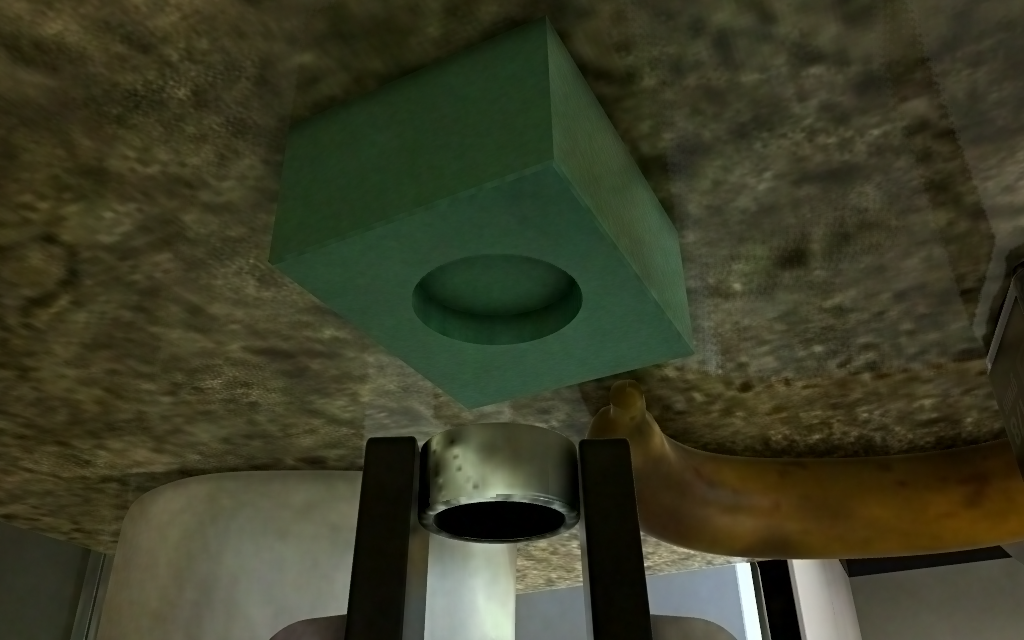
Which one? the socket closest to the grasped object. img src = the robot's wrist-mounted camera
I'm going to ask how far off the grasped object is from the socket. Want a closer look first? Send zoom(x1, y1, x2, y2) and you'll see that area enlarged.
zoom(240, 150, 670, 580)
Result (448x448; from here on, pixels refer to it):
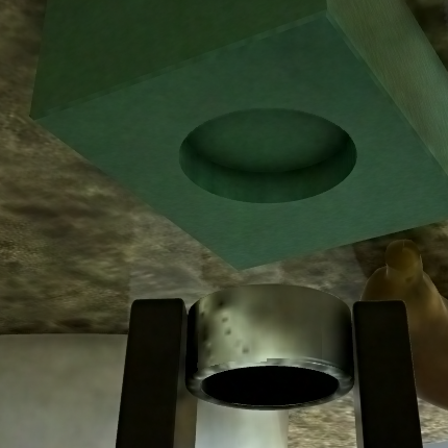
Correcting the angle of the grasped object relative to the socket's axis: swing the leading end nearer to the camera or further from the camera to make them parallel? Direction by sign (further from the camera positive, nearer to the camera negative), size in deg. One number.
1
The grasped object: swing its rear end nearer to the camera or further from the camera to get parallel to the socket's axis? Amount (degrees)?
1° nearer
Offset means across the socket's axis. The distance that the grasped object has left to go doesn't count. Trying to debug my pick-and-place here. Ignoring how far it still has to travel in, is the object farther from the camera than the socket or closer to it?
Closer
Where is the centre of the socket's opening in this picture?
[267, 159]
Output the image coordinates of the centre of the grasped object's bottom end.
[269, 314]
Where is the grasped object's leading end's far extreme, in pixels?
[269, 342]
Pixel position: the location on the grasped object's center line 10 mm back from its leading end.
[269, 381]
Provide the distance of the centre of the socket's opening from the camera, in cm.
15.1 cm
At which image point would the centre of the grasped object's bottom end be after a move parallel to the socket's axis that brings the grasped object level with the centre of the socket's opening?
[267, 145]
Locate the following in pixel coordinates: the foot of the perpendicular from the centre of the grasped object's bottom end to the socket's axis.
[269, 326]
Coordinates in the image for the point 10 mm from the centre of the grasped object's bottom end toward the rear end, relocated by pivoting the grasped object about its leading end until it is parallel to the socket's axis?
[270, 381]
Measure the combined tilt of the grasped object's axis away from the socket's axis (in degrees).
1
